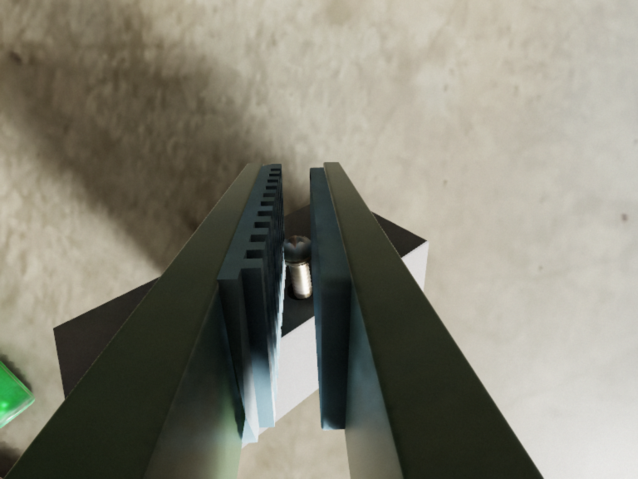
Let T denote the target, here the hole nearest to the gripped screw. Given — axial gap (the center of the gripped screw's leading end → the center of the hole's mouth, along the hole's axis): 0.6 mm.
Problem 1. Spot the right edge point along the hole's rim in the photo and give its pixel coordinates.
(314, 287)

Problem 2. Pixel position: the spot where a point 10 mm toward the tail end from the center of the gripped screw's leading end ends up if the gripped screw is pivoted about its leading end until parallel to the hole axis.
(297, 262)

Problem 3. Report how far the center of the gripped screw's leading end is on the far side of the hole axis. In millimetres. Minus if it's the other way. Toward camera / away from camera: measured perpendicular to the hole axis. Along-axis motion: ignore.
-2.0

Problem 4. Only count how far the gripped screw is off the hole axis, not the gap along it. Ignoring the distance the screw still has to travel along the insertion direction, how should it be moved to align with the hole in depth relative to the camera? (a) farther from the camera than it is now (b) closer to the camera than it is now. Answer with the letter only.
a

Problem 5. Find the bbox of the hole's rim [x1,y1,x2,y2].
[286, 279, 314, 300]

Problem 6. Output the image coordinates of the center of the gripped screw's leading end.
(303, 293)

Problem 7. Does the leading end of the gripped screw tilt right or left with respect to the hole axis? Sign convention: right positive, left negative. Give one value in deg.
-1

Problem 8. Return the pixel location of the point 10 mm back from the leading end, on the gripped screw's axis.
(298, 262)

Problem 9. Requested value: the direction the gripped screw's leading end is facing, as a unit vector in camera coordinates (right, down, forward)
[0.09, 0.80, 0.59]

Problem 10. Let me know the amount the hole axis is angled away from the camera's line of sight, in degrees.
46

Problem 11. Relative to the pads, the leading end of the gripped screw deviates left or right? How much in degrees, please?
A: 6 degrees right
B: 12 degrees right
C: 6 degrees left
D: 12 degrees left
A

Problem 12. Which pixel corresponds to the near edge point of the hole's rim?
(302, 300)

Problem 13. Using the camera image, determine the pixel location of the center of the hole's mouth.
(300, 289)

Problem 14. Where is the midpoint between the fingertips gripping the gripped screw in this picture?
(295, 215)
